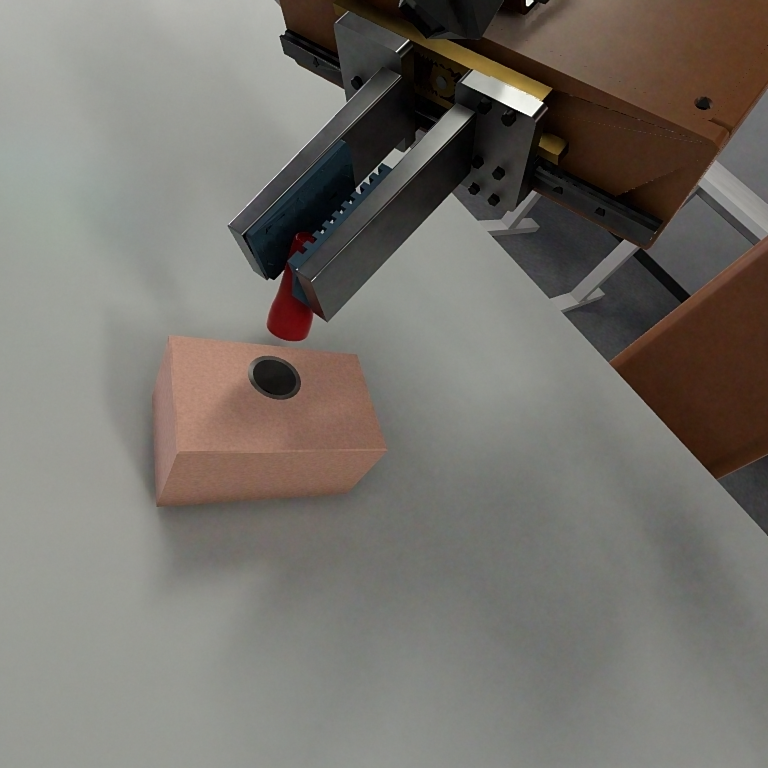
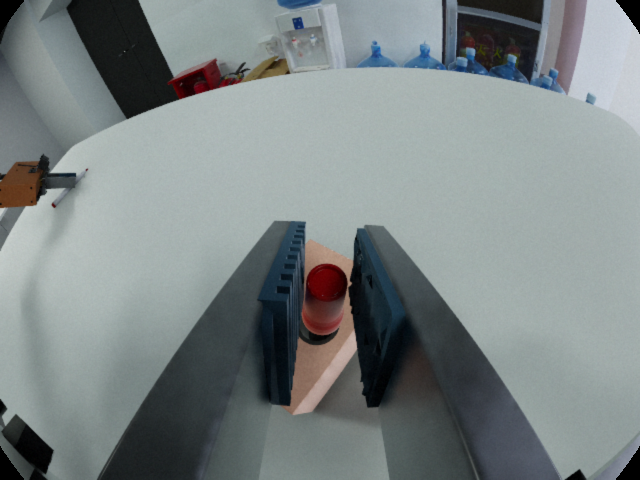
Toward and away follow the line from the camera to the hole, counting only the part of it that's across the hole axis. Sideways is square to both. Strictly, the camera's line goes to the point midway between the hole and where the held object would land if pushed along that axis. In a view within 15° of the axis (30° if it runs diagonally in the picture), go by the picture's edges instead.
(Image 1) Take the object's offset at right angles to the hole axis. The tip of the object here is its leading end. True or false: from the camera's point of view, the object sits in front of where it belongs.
False

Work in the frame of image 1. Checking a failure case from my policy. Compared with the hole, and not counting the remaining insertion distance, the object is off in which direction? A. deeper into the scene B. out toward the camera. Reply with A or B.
A

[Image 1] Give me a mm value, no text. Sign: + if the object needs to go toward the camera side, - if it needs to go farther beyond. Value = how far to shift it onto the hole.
4.9

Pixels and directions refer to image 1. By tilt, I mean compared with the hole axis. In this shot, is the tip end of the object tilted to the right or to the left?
It's tilted to the right.

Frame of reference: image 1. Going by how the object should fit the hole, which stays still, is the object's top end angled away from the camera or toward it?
The top end is angled 8 degrees away from the camera.

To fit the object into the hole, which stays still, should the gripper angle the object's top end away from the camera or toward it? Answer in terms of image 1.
Angle the top end 8 degrees toward the camera.

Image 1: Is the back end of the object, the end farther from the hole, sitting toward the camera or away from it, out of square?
Away from it

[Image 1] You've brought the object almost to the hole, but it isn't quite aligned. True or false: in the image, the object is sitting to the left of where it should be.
True

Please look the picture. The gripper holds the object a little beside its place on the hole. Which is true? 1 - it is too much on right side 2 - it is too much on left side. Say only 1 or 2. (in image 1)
2

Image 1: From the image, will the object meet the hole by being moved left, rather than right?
No
